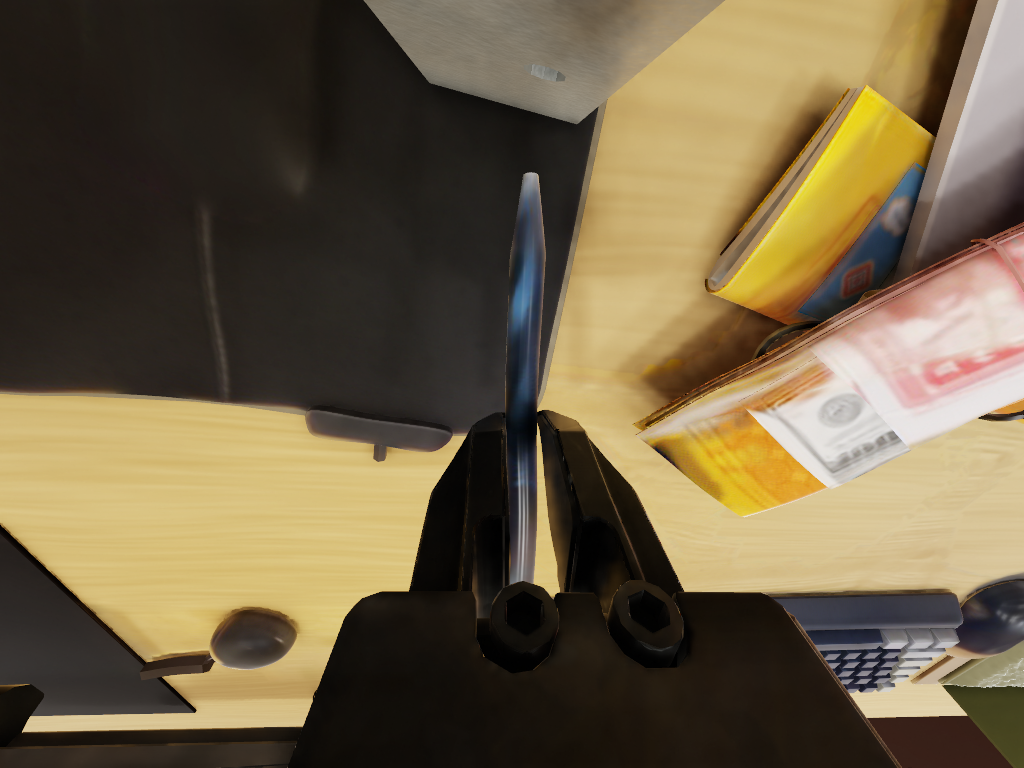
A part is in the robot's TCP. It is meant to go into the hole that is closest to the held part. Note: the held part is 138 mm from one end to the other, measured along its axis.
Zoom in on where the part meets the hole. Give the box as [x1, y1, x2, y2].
[360, 10, 760, 410]
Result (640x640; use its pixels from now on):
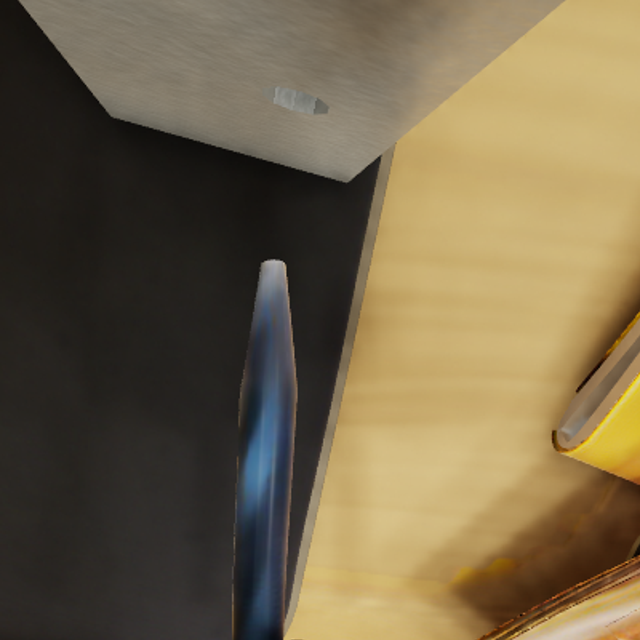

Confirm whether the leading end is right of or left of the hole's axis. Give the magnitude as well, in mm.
Right, 2 mm

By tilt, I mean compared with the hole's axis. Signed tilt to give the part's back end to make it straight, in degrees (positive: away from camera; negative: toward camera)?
+17°

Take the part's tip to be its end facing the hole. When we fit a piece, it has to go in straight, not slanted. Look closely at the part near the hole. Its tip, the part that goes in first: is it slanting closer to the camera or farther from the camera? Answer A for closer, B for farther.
B

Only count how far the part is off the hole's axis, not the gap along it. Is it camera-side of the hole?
Yes.

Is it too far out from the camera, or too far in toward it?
Too far in toward the camera, 6 mm.
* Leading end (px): [272, 264]
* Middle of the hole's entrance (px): [295, 101]
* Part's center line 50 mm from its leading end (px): [266, 568]
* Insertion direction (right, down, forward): [0.21, -0.84, -0.49]
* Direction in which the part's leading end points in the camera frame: [0.01, -0.97, -0.23]
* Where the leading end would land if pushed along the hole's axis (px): [309, 92]
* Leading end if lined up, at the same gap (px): [262, 262]
